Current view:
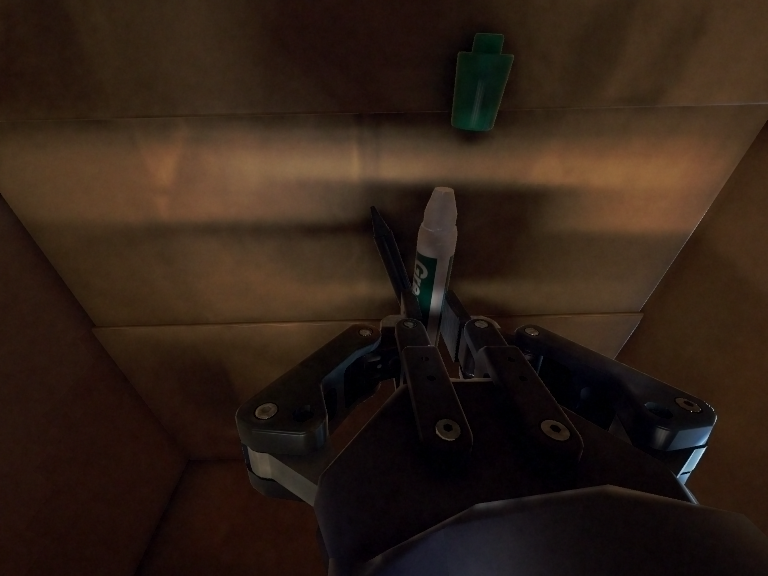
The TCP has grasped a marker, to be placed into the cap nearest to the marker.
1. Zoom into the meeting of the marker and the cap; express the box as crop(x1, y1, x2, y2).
crop(370, 70, 610, 310)
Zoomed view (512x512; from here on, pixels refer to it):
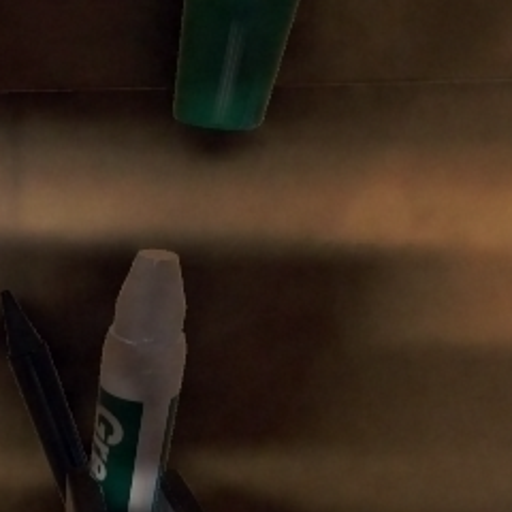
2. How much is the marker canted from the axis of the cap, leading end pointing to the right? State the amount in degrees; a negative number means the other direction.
-2
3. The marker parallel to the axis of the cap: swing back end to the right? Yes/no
No
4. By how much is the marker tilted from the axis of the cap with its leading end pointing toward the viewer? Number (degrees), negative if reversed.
-6
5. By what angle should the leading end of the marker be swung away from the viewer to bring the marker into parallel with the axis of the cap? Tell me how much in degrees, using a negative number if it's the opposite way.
-6
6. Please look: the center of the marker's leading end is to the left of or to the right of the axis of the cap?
Left
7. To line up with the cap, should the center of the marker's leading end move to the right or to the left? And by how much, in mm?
Right, 6.3 mm
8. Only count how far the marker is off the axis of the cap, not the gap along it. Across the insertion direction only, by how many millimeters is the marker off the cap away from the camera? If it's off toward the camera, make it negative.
-6.7 mm
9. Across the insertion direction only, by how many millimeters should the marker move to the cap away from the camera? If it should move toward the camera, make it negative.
+6.7 mm
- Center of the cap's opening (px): [216, 119]
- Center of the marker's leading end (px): [158, 254]
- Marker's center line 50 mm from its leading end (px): [128, 464]
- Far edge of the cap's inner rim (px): [217, 112]
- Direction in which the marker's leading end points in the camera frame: [0.04, -0.84, -0.53]
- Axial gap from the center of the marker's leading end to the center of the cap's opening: 23.8 mm
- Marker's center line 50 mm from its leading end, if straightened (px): [124, 452]
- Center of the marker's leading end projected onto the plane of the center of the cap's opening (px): [180, 123]
